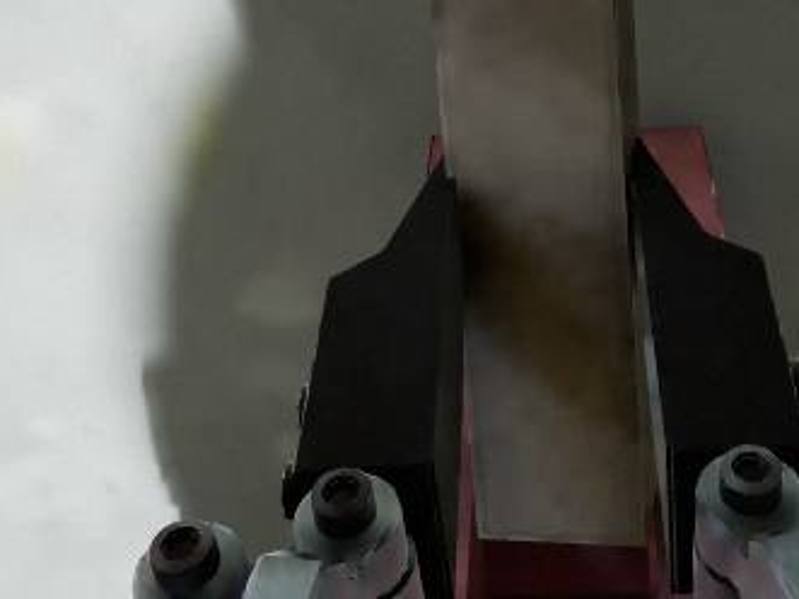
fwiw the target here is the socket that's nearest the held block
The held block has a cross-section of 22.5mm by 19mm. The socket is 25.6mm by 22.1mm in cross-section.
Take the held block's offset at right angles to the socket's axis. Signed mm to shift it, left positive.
1.6 mm
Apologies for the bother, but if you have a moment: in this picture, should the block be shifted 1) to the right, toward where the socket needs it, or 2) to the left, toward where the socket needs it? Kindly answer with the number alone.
2
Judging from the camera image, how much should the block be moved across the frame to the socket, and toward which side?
1.6 mm toward the left
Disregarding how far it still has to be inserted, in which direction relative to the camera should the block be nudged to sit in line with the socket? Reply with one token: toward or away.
toward
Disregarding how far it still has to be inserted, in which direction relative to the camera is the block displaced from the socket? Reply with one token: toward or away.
away
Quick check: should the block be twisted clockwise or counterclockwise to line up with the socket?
counterclockwise
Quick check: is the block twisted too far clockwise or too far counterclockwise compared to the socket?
clockwise
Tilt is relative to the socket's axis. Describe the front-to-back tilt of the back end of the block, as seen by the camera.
Leaning away from the camera
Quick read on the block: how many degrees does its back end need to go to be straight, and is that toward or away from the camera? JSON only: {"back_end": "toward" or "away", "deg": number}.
{"back_end": "toward", "deg": 17}
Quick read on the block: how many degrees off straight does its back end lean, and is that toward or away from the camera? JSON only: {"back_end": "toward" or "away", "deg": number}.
{"back_end": "away", "deg": 17}
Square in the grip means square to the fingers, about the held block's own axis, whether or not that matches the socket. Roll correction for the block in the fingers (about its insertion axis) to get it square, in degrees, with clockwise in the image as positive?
-10°
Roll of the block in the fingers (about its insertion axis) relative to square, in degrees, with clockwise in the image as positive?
10°
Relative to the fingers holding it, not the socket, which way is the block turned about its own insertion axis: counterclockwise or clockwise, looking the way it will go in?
Clockwise
